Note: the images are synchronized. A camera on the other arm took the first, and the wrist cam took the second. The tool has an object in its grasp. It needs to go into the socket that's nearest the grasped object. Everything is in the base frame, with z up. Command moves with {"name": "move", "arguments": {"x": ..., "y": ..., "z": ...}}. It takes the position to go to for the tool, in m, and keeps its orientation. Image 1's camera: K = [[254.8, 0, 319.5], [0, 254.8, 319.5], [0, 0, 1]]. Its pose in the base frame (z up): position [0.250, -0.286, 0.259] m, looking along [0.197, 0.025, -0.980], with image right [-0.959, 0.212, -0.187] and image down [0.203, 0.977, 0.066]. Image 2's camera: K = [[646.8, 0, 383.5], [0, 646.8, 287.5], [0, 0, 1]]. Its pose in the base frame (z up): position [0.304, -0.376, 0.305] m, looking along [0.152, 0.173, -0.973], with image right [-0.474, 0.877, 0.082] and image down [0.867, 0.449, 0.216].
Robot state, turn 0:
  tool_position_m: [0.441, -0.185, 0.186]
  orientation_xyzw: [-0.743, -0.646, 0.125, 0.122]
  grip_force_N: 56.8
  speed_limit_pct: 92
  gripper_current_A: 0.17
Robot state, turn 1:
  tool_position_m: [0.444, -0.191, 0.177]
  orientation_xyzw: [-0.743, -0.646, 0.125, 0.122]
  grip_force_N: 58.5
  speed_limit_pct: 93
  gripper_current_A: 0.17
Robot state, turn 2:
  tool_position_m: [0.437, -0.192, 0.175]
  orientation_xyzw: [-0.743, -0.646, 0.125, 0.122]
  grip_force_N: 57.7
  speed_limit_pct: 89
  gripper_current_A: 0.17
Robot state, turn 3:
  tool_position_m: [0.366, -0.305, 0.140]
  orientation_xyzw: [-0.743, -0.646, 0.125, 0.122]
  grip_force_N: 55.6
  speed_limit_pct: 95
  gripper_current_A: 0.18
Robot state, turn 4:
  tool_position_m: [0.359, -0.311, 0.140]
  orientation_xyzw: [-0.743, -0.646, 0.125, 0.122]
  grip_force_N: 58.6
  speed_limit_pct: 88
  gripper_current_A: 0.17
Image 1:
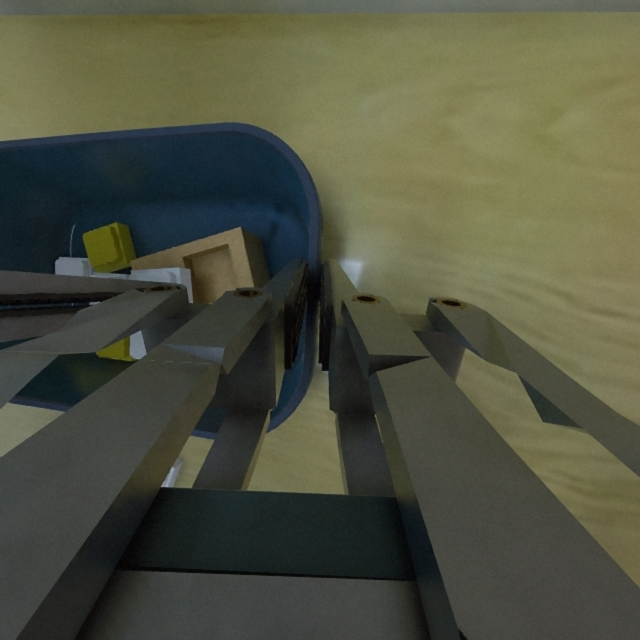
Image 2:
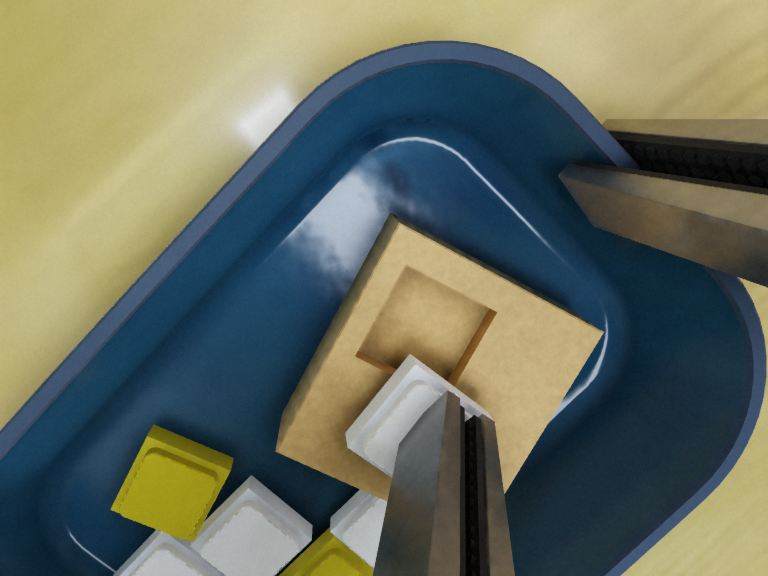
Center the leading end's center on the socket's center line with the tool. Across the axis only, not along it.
{"name": "move", "arguments": {"x": 0.336, "y": -0.319, "z": 0.140}}
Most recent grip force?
58.6 N
